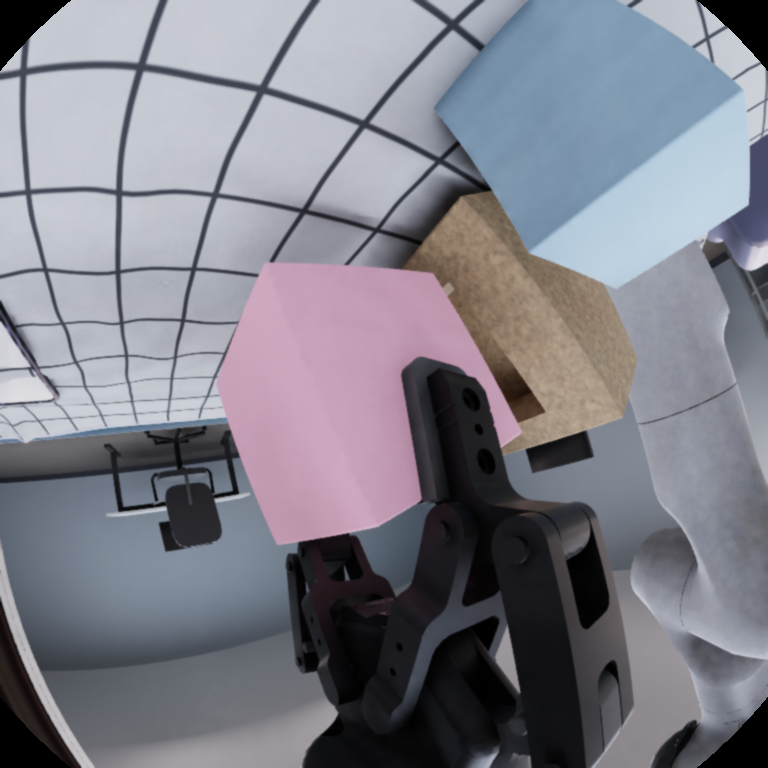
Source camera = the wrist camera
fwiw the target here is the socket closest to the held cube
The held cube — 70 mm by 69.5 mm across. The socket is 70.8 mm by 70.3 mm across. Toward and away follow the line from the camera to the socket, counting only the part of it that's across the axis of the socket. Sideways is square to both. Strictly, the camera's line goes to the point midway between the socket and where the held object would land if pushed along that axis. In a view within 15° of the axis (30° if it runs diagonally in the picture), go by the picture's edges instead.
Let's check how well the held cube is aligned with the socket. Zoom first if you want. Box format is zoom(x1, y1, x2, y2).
zoom(230, 180, 660, 610)
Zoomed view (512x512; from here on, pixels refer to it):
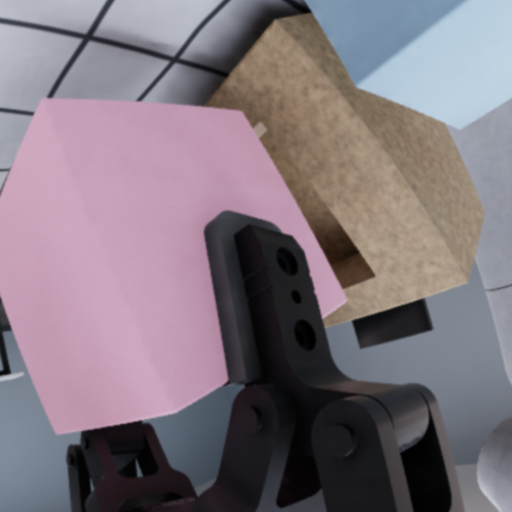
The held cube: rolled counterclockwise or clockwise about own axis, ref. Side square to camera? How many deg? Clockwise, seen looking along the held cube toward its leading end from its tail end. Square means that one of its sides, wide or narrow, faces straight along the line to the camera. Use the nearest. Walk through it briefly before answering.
Across its leading end, its midline runs from (183, 168) to (268, 336)
Square to the camera, that would run from (197, 157) to (250, 341)
So it's rolled about 15° counterclockwise
So: Counterclockwise, 15°
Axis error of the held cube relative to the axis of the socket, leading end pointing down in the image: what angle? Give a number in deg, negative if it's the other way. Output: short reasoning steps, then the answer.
Leading end at (224, 249)
50 mm back along its center line: (107, 282)
If it were straight, that would be at (121, 336)
The difference has a component of 47.5 px up in the image
At about 3.47 px/mm, that's 47.5 / 3.47 = 13.7 mm
Its tail end leans asin(13.7 / 50) = 16° that way, so its leading end points down in the image
So: 16
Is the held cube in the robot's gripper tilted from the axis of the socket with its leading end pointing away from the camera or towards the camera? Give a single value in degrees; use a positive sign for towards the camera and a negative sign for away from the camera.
-14
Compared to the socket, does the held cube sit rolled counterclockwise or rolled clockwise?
Counterclockwise
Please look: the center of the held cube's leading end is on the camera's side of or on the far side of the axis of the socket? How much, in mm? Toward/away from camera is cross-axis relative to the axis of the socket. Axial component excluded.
Camera's side, 9.2 mm
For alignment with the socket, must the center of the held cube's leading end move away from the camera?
Yes
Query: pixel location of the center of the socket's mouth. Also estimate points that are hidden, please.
(264, 235)
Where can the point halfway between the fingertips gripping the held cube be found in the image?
(163, 284)
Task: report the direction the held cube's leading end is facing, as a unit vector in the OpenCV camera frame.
[0.72, -0.17, 0.68]
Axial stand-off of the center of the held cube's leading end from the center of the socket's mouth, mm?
27.5 mm
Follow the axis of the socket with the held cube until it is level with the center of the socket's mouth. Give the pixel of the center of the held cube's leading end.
(266, 213)
